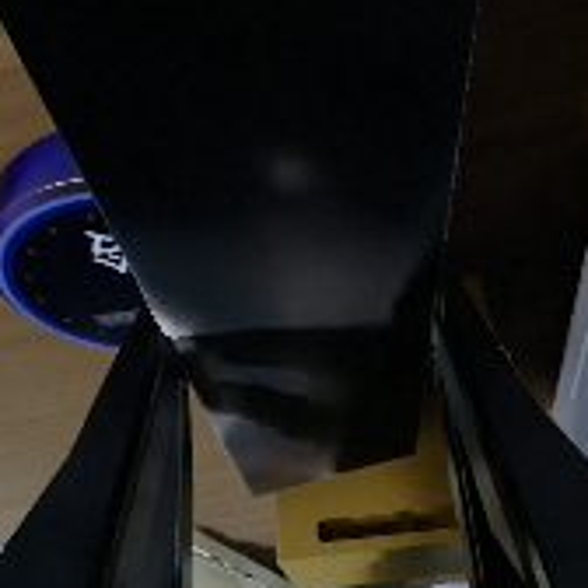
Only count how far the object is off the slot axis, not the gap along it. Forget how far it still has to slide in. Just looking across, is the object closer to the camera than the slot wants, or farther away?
farther away
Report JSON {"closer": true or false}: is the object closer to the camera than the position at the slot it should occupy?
{"closer": false}
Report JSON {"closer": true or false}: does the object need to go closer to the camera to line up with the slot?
{"closer": true}
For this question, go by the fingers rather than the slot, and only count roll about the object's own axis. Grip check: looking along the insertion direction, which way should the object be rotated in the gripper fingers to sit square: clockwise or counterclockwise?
Clockwise
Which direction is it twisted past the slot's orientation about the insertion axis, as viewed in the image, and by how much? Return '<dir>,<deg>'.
counterclockwise,10
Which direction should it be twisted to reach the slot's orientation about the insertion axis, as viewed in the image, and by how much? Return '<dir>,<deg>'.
clockwise,10
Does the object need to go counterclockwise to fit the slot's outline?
No
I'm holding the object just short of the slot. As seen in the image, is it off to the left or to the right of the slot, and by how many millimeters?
To the left, 14.7 mm
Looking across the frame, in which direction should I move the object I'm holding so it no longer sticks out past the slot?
To the right.
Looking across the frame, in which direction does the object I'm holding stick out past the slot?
To the left.
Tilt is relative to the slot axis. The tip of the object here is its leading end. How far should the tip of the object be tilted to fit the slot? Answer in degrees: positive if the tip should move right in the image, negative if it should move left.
+4°
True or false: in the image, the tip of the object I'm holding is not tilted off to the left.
False
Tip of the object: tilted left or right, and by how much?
Left by 4°
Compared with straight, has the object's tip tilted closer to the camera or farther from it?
Farther from the camera.
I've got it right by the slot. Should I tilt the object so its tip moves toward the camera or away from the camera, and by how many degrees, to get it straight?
Tip toward the camera, 5°
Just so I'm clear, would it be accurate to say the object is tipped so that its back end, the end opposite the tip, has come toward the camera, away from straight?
Yes
